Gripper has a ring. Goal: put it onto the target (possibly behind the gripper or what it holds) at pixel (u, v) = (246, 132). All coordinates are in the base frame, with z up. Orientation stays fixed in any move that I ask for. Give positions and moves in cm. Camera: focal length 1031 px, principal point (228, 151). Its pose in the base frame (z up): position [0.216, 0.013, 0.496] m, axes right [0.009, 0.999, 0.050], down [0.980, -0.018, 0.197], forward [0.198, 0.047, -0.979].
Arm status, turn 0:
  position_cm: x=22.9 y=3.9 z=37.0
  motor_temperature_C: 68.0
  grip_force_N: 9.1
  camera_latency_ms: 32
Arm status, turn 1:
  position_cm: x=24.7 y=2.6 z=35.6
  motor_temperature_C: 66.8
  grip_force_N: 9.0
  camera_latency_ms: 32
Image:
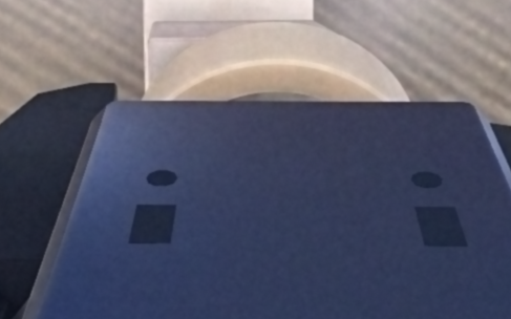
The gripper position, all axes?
x=24.7 y=2.6 z=35.6
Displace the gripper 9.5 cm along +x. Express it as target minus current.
x=9.5 y=0.0 z=0.0
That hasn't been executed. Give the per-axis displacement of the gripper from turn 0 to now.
x=1.8 y=-1.3 z=-1.4
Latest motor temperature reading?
66.8 C
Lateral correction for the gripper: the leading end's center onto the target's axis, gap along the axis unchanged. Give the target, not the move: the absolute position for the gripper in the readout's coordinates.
x=24.4 y=2.3 z=35.6
